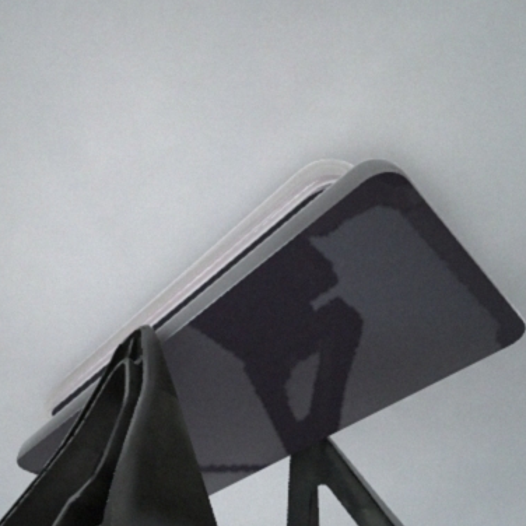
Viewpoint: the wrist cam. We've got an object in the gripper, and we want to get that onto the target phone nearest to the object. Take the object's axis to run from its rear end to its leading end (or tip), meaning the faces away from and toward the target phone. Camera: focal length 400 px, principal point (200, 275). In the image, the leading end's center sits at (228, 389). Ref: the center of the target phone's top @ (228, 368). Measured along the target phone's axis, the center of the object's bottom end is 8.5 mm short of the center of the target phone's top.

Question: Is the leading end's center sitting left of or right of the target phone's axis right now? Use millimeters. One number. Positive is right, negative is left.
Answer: -0.7

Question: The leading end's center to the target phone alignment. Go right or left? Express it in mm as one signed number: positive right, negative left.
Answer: 0.7

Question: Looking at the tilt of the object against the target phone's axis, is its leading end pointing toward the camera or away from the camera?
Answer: Away

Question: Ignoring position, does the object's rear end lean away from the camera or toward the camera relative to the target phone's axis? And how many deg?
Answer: Toward, 4 degrees

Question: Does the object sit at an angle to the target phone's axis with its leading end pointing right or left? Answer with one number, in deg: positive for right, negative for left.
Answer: 1

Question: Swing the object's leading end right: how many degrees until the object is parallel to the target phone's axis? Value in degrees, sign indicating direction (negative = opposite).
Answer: -1
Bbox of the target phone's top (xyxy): [39, 166, 468, 467]
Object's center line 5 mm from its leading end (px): (229, 401)
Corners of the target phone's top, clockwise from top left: (39, 417), (339, 166), (468, 306), (174, 467)
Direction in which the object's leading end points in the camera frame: [0.00, -0.60, 0.80]
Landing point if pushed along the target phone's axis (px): (226, 369)
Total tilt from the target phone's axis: 4 degrees
